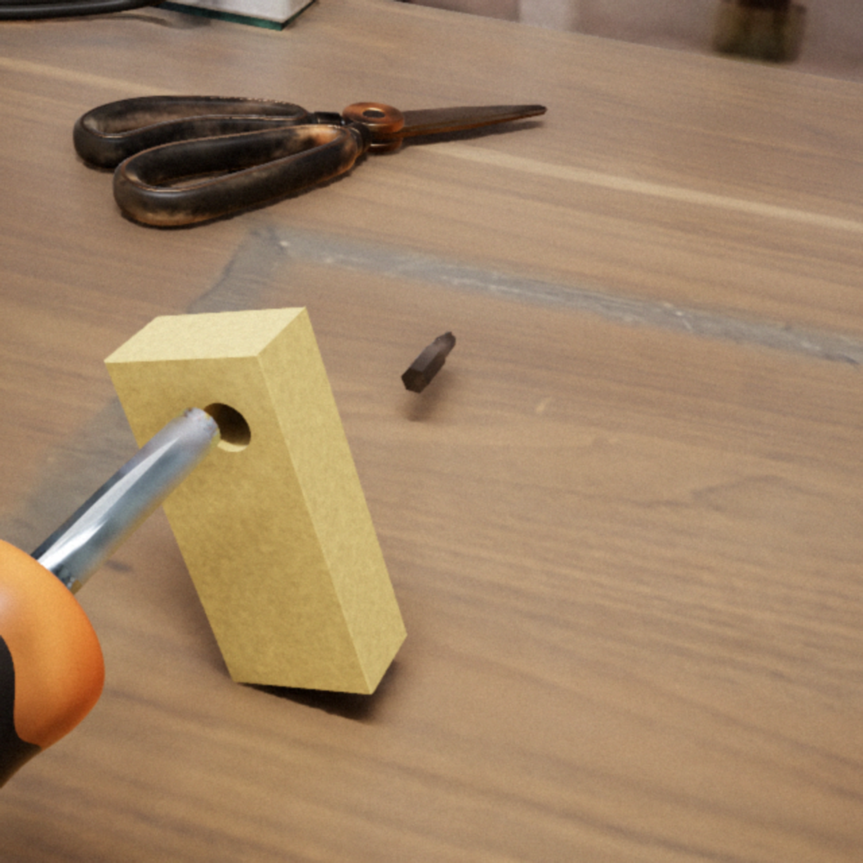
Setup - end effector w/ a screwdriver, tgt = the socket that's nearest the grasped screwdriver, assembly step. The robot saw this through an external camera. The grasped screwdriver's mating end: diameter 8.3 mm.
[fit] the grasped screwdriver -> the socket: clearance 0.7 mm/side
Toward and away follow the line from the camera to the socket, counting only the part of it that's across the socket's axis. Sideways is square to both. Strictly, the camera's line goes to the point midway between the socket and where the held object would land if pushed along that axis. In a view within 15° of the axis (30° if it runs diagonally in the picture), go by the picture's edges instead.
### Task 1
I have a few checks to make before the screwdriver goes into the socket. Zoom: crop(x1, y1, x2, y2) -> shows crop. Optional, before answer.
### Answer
crop(90, 280, 310, 500)
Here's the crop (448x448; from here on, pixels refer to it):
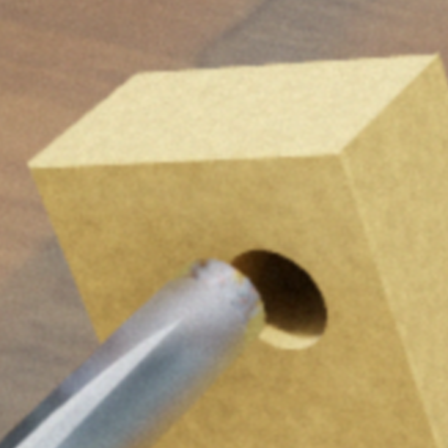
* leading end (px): [221, 300]
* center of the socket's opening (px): [275, 300]
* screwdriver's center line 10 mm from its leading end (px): [154, 367]
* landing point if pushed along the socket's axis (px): [263, 259]
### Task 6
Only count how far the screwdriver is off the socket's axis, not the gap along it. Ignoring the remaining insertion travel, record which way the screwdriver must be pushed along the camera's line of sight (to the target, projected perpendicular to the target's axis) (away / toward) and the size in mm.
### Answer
Away, 2 mm
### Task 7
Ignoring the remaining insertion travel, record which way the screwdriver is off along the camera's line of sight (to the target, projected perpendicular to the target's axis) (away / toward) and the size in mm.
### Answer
Toward, 2 mm
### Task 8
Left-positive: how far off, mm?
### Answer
3 mm
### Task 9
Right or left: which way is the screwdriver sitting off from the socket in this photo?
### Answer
left
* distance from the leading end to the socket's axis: 4 mm
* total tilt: 1 deg
